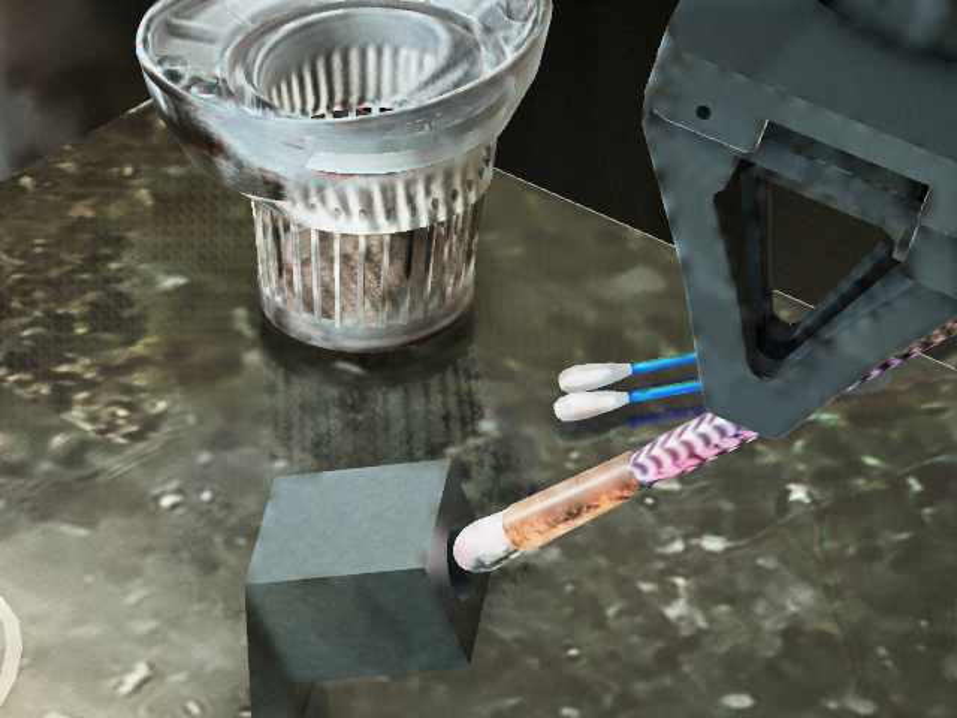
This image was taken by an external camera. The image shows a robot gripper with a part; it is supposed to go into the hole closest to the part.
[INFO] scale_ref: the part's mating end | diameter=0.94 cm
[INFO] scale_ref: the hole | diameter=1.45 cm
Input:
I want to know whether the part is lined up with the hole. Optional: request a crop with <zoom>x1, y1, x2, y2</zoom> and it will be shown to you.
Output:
<zoom>400, 390, 640, 630</zoom>
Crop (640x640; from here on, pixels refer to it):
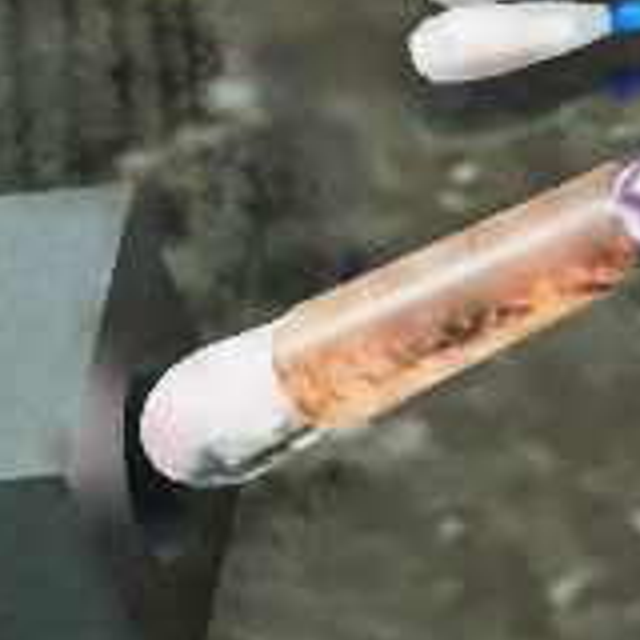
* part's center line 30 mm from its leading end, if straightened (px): (561,409)
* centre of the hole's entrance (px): (159,459)

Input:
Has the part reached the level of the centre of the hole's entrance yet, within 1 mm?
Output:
yes
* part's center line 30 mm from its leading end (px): (466,297)
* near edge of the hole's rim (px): (124,462)
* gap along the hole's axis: 1 mm

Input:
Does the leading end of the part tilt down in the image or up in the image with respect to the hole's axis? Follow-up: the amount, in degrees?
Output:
down, 16°

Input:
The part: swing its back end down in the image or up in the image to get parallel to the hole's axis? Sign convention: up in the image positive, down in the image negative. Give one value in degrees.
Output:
-16

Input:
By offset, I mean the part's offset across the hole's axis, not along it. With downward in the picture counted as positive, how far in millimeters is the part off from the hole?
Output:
-1 mm

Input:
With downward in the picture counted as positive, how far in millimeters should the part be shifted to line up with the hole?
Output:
+1 mm
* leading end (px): (155,448)

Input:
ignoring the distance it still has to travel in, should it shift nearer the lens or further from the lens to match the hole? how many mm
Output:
further from the lens, 3 mm

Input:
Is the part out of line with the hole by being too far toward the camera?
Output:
Yes

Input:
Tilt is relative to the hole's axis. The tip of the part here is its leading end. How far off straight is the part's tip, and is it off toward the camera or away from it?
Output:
20°, away from the camera

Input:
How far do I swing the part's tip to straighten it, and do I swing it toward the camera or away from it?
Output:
20°, toward the camera
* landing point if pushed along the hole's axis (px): (143,449)
